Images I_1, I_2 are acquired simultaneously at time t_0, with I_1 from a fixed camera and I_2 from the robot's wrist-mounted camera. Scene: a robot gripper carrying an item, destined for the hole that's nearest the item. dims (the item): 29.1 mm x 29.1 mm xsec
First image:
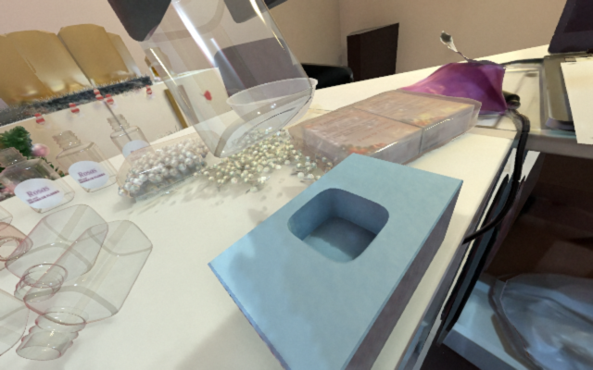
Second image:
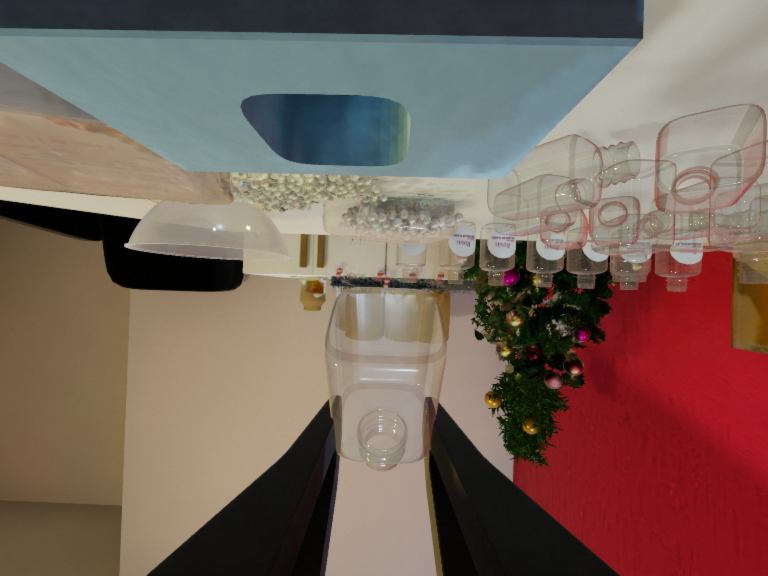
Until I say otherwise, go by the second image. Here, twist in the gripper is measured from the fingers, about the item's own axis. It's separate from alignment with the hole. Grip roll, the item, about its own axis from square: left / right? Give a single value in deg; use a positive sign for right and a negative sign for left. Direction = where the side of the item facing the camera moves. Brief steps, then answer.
Across its leading end, its midline runs from (330, 313) to (443, 317)
Square in the fingers, that would run from (330, 314) to (442, 316)
So it's rolled about 1° left
=> -1
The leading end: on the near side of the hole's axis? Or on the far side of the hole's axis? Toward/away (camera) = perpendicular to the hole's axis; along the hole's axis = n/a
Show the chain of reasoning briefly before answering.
The second image: leading end at (386, 315), hole at (334, 137)
The first image: leading end at (265, 131), hole at (336, 218)
Let g be the gap along the axis, d the offset away from the second image's camera, and s the offset to the right in the second image
s ≈ 13.1 mm
In the second image it looks 38.6 mm out along the axis: 0.91 g + 0.4 d - 0.04 s = 38.6
In the first image it looks -17.5 mm across the axis (right is positive): -0.69 d - 0.72 s = -17.5
Solving: g = 37.9 mm, d = 11.7 mm
=> Far side
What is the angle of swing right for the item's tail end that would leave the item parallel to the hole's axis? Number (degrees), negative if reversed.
-2
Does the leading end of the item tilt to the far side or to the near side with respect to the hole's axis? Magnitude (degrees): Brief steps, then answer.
If it were straight, the item would be seen about 94° from end-on
It's seen about 128° from end-on
Its tail end leans 128 - 94 = 34° to the far side, so its leading end points to the near side
=> Near side, 34 deg
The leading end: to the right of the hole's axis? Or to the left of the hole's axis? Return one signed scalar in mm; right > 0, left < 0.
13.1
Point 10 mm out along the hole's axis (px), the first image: (334, 197)
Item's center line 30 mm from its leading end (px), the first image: (205, 35)
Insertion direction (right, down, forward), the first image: [0.18, 0.80, 0.57]
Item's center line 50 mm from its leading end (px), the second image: (382, 435)
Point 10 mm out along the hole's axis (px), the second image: (332, 185)
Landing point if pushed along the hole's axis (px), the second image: (391, 162)
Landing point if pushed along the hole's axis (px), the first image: (290, 222)
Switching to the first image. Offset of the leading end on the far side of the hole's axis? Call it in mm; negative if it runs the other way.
2.0
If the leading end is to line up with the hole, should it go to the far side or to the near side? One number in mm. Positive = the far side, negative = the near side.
-2.0
